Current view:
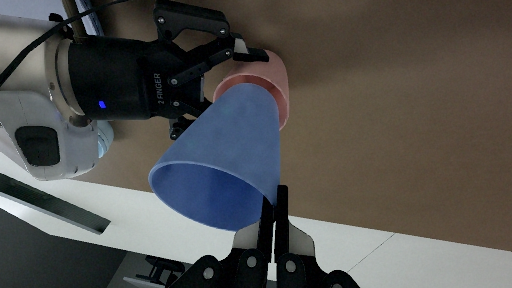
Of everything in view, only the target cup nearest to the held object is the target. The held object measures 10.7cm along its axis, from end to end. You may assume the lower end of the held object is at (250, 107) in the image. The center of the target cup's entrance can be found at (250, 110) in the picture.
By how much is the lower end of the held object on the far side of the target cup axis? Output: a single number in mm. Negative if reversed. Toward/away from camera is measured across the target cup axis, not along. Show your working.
Leading end at (250, 107), target cup at (250, 110)
Gap along the axis ≈ 2.1 mm
Pushed straight in, it lands at (250, 106)
Its miss has a component of 3.7 px nearer to the camera
Scale that way ≈ 0.81 px/mm
Offset = 3.7 / 0.81 = 4.6 mm
=> -4.6

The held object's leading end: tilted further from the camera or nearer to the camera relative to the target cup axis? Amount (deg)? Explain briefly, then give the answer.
Leading end at (250, 107)
50 mm back along its center line: (236, 142)
If it were straight, that would be at (238, 141)
The difference has a component of 1.4 px further from the camera
At about 0.85 px/mm, that's 1.4 / 0.85 = 1.6 mm
Its tail end leans asin(1.6 / 50) = 2° that way, so its leading end points nearer to the camera
=> 2° nearer
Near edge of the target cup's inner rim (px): (261, 77)
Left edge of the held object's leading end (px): (224, 97)
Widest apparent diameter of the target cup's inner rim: 73 px
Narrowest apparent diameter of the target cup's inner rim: 60 px
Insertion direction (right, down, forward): [0.17, -0.68, 0.71]
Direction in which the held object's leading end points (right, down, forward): [0.21, -0.70, 0.69]
